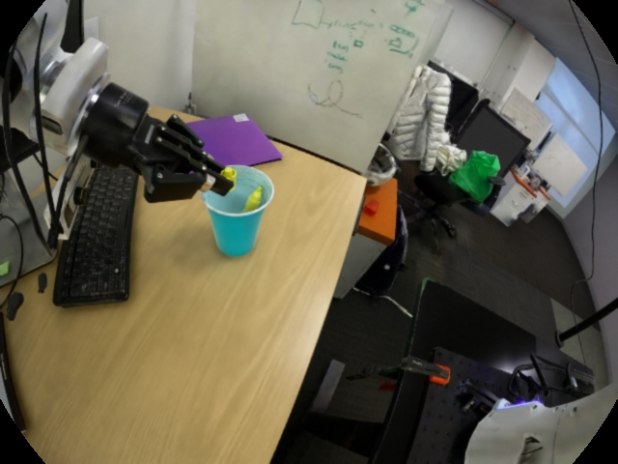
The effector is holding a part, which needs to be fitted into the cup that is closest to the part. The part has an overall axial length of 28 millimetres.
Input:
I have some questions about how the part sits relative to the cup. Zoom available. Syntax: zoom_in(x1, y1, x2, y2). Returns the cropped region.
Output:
zoom_in(160, 130, 340, 310)
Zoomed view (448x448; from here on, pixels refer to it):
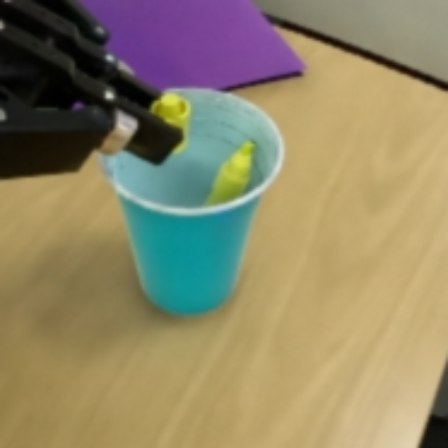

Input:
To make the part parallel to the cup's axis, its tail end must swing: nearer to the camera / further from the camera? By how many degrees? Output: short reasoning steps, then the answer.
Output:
If it were straight, the part would be seen about 48° from end-on
It's seen about 48° from end-on
Its tail end leans 48 - 48 = 0°
So: 0 deg

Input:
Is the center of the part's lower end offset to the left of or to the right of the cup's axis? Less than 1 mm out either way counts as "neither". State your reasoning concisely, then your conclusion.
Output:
Lower end at (172, 143), cup at (191, 142)
Gap along the axis ≈ 7.4 mm
Pushed straight in, it lands at (172, 154)
Its miss has a component of 18.4 px to the left
Scale that way ≈ 1.95 px/mm
Offset = 18.4 / 1.95 = 9.4 mm
So: Left

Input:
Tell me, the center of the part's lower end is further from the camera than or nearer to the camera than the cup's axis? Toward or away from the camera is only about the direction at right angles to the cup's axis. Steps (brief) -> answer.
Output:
Lower end at (172, 143), cup at (191, 142)
Gap along the axis ≈ 7.4 mm
Pushed straight in, it lands at (172, 154)
Its miss has a component of 12.0 px nearer to the camera
Scale that way ≈ 1.32 px/mm
Offset = 12.0 / 1.32 = 9.1 mm
So: Nearer

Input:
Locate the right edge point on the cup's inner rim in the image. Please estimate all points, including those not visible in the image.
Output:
(278, 143)

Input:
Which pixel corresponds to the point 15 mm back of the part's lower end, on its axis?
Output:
(170, 120)

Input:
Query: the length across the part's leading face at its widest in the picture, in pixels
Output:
30

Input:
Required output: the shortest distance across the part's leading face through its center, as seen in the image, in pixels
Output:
20

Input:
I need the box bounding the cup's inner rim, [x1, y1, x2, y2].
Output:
[103, 89, 278, 207]
